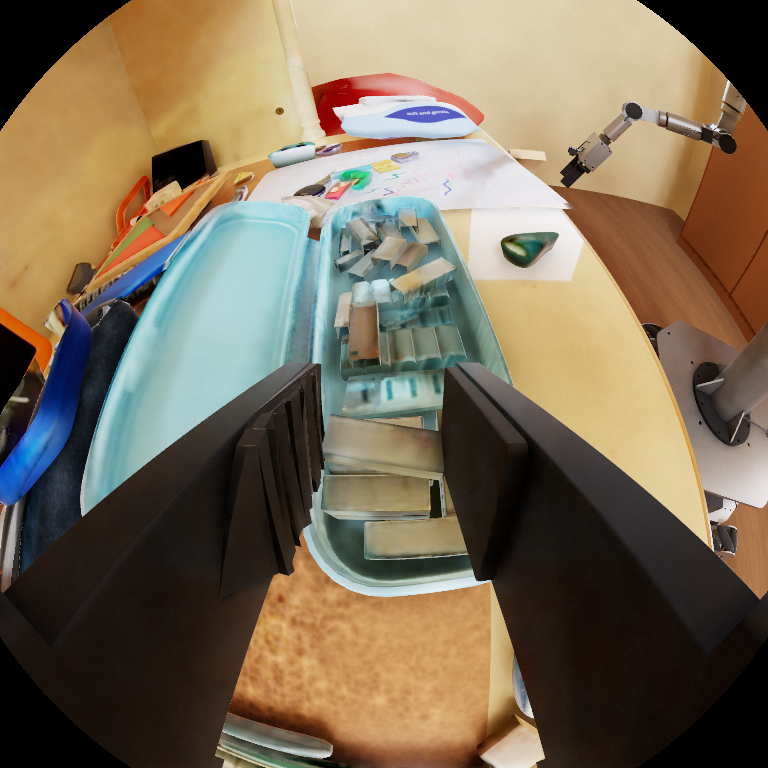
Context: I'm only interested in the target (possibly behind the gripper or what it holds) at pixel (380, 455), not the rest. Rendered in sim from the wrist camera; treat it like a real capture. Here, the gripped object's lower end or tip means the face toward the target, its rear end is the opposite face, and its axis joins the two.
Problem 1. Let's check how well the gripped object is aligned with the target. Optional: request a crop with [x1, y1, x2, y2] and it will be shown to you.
[300, 380, 510, 590]
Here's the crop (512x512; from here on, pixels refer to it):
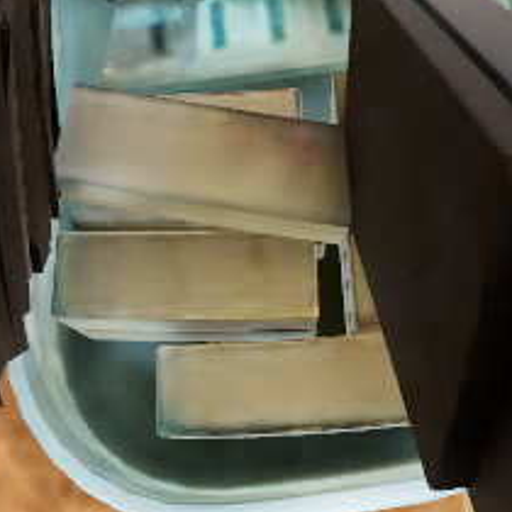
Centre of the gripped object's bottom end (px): (205, 174)
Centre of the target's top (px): (196, 184)
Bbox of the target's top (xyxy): [67, 136, 329, 228]
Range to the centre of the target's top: 9.9 cm
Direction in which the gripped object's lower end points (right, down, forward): [0.00, 0.56, 0.83]
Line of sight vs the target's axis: 21°
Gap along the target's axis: 8.0 mm
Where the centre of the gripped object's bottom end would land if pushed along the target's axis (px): (213, 196)
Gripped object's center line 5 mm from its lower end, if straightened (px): (200, 159)
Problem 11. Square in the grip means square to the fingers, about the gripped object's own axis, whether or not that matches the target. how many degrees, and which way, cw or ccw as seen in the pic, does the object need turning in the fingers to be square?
10° ccw
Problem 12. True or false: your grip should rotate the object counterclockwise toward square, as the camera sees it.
True
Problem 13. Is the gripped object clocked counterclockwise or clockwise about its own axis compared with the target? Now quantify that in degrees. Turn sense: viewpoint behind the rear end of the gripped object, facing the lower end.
9° clockwise
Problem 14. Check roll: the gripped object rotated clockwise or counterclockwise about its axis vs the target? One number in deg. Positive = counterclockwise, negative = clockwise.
-9
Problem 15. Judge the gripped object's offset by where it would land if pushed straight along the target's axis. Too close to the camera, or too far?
Too close.
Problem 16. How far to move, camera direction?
2.3 mm away from the camera.
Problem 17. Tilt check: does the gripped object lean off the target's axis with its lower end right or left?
Left
